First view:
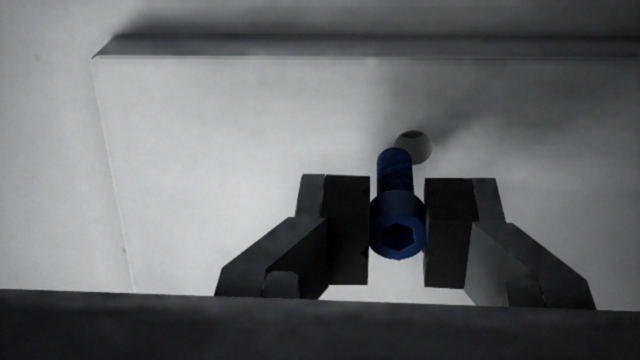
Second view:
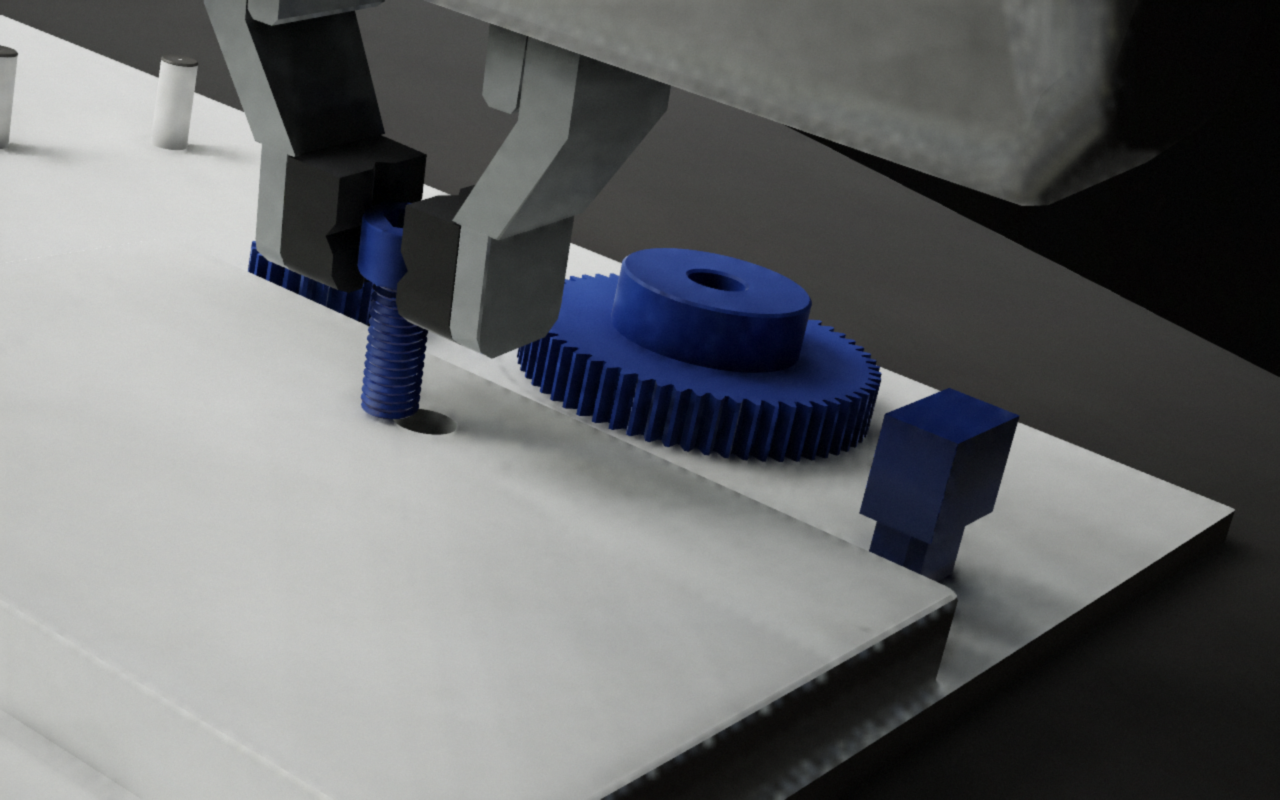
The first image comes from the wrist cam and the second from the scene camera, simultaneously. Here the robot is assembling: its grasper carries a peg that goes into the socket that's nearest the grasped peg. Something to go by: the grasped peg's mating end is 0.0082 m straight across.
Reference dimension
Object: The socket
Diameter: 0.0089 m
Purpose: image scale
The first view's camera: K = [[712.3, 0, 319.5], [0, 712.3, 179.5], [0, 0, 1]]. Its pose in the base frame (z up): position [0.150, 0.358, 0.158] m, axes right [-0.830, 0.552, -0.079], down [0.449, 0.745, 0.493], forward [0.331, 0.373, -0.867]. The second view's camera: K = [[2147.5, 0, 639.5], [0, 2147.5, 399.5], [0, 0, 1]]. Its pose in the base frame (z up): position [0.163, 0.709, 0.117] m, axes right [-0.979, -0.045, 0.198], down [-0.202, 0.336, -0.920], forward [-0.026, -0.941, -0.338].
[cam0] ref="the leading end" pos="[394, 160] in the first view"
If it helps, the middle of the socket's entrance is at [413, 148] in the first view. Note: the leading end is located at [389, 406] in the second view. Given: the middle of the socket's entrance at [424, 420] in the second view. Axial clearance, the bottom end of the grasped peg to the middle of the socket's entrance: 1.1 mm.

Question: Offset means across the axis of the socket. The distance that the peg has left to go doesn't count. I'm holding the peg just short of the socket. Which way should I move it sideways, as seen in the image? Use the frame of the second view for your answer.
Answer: Right.
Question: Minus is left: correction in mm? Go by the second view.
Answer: 5 mm
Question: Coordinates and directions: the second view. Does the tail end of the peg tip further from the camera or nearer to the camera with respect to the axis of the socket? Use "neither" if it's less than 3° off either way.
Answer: Nearer
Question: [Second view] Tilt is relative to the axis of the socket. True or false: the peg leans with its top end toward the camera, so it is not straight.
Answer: True
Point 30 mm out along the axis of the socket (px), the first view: [418, 216]
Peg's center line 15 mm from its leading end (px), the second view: [400, 309]
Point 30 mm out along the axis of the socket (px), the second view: [461, 218]
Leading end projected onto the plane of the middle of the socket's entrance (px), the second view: [388, 413]
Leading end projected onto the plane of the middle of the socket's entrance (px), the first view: [394, 158]
